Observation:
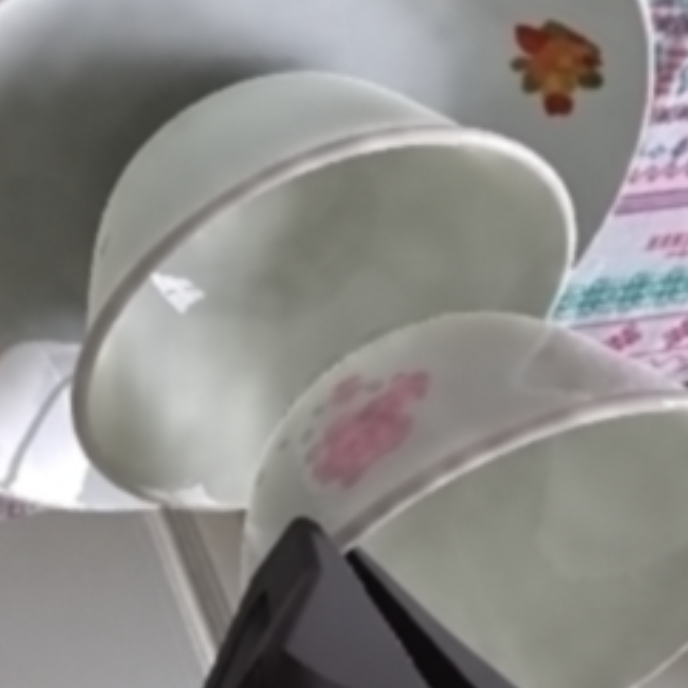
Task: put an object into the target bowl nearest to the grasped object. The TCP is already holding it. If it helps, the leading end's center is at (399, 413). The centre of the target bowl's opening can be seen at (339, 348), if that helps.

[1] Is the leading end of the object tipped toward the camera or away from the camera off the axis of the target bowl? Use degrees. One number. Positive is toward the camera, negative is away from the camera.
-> -7
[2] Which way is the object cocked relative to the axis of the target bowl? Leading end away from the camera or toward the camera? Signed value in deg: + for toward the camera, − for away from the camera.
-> -7
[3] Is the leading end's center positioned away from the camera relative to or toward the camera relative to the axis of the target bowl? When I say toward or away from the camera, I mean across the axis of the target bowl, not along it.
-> away
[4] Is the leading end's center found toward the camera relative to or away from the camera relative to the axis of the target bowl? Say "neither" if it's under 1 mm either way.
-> away
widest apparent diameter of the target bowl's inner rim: 513 px
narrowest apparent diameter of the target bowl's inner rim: 290 px
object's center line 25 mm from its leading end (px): (452, 502)
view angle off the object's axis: 53°
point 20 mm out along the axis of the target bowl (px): (381, 424)
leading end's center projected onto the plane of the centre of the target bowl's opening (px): (377, 373)
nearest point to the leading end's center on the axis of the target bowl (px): (362, 389)
